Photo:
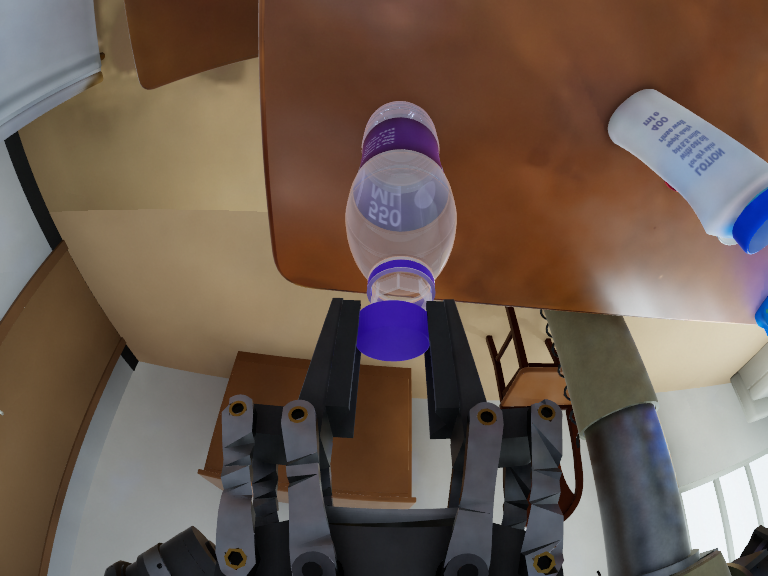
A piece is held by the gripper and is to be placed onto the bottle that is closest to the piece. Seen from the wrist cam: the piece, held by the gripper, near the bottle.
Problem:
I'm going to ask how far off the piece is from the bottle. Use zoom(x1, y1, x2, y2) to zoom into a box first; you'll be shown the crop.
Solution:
zoom(330, 240, 460, 370)
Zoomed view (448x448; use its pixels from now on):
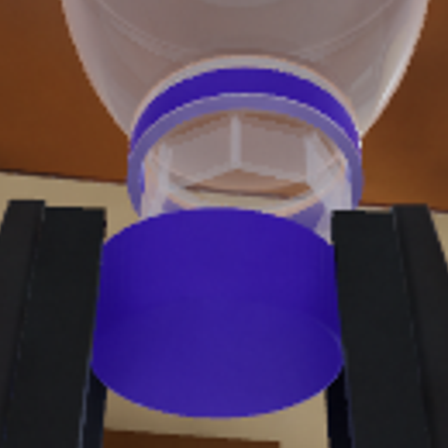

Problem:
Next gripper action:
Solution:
Swing the piece's tail end 6° closer to the camera, pivoting on its leading end. Move the piece 3 mm right and 4 mm closer to the camera. Then slide it straight on.

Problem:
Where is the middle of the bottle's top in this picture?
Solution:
[244, 236]

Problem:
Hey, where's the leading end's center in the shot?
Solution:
[217, 282]

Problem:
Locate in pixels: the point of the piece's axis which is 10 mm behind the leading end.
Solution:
[216, 351]

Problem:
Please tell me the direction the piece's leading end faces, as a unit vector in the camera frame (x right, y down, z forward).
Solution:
[0.02, -0.78, 0.62]

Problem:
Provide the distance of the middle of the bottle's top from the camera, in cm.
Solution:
15.3 cm

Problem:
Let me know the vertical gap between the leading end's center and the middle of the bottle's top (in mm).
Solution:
5

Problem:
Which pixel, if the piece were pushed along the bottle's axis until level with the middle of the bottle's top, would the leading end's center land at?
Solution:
[217, 254]

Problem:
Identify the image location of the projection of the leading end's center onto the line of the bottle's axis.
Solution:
[244, 264]

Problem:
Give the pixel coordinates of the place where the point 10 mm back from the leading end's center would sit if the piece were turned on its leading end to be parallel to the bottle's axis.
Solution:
[215, 346]
